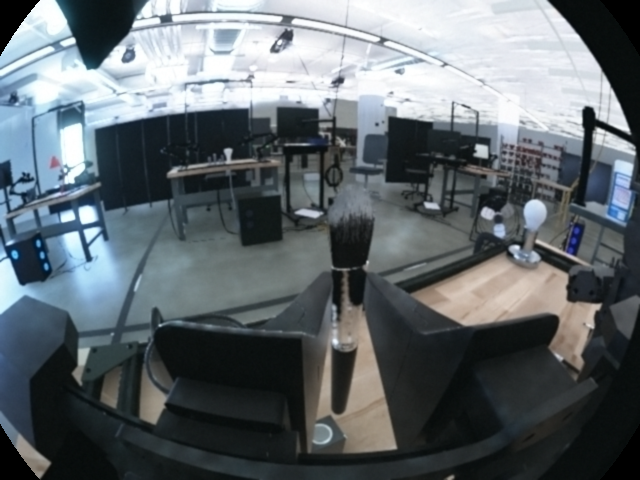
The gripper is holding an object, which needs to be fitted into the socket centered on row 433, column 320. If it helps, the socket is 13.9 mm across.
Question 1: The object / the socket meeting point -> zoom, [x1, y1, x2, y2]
[290, 360, 390, 460]
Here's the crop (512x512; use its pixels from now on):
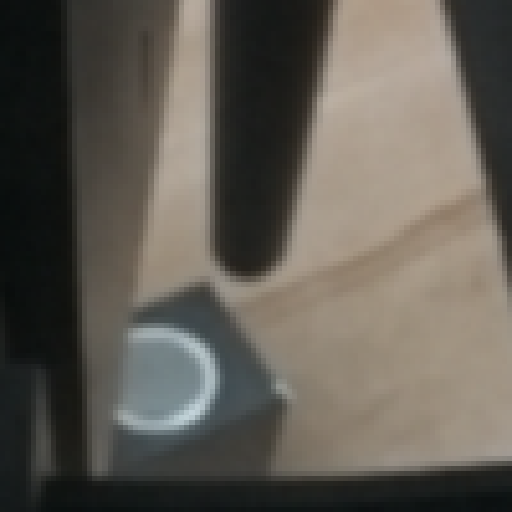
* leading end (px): x=246, y=262
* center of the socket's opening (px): x=154, y=377
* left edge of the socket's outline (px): x=102, y=373
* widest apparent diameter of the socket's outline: 102 px
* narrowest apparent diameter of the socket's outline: 84 px
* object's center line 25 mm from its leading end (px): x=256, y=170
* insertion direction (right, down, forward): [-0.01, 0.92, 0.38]
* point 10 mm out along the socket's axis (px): x=155, y=349
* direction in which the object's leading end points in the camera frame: [0.00, 0.92, 0.39]
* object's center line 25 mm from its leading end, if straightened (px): x=259, y=168
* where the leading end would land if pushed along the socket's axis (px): x=241, y=302
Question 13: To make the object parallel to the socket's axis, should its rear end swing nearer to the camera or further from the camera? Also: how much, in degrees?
1° further
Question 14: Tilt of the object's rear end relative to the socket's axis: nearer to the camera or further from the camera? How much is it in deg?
1° nearer
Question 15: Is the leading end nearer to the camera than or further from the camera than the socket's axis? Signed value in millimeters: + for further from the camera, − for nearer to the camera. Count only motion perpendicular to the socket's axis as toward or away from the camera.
14
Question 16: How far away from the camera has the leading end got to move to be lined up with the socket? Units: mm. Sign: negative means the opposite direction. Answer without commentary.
-14
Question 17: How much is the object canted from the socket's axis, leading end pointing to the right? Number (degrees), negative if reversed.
1
